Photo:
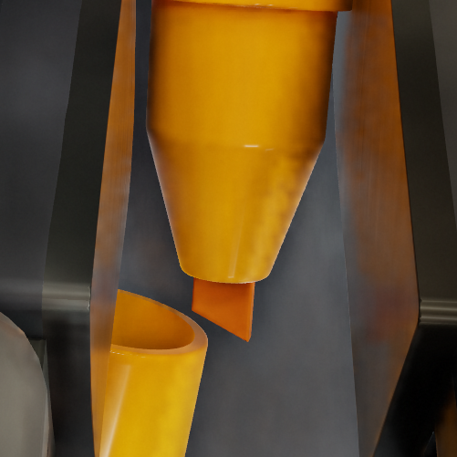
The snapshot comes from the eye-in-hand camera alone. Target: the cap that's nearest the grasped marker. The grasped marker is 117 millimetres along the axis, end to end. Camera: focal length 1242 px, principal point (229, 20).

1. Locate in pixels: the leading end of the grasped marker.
(227, 336)

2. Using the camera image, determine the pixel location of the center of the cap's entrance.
(112, 315)

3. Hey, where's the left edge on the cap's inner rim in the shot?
(29, 294)

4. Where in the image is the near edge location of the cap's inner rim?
(101, 341)

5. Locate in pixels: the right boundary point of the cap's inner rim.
(195, 337)

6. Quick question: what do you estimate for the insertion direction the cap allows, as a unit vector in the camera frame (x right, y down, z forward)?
[-0.25, 0.97, 0.05]

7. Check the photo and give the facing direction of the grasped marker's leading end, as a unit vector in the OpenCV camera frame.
[-0.07, 1.00, 0.05]

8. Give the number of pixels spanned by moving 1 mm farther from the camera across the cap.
3.9

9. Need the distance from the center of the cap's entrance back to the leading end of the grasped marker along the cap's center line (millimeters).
1 mm

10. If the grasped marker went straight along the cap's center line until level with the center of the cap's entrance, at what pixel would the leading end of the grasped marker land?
(223, 354)

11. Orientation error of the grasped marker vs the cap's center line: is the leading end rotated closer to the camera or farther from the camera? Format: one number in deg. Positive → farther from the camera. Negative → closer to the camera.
0

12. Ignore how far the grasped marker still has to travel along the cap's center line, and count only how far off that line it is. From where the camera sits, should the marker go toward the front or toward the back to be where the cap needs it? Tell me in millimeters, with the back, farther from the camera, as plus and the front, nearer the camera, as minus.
+2 mm

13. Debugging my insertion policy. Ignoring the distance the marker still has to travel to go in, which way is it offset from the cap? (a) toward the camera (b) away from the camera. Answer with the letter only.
a

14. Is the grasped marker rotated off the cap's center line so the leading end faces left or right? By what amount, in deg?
Right, 10°

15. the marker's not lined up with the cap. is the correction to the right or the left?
to the left

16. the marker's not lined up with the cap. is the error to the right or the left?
to the right
